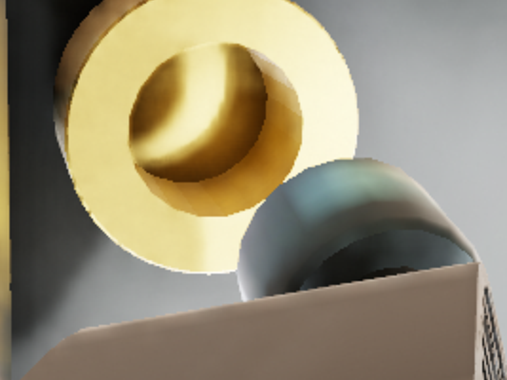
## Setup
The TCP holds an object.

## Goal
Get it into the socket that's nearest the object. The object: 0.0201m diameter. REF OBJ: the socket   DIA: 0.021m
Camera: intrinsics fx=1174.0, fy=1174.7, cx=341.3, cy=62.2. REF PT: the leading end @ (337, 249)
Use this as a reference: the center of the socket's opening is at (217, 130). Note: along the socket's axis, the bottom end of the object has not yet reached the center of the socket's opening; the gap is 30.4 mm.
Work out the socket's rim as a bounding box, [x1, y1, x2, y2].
[128, 42, 303, 216]
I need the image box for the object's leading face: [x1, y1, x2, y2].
[233, 153, 434, 341]
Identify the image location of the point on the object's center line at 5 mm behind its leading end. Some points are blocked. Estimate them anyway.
(353, 275)
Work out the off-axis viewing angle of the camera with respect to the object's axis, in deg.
34
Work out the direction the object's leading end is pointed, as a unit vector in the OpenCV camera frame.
[-0.31, -0.33, 0.89]
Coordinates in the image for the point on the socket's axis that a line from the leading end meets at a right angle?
(281, 189)
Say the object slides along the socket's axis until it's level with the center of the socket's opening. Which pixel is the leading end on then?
(263, 179)
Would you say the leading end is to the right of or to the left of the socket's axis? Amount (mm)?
5.5 mm right
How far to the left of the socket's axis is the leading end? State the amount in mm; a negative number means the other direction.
-5.5
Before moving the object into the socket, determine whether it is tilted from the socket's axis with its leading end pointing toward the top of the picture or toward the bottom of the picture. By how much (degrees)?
12 degrees up
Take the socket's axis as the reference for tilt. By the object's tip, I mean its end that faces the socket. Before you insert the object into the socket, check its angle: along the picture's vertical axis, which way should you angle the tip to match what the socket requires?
Down
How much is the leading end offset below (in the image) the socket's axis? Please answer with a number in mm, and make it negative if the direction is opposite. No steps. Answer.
6.4
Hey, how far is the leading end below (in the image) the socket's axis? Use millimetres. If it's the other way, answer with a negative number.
6.4
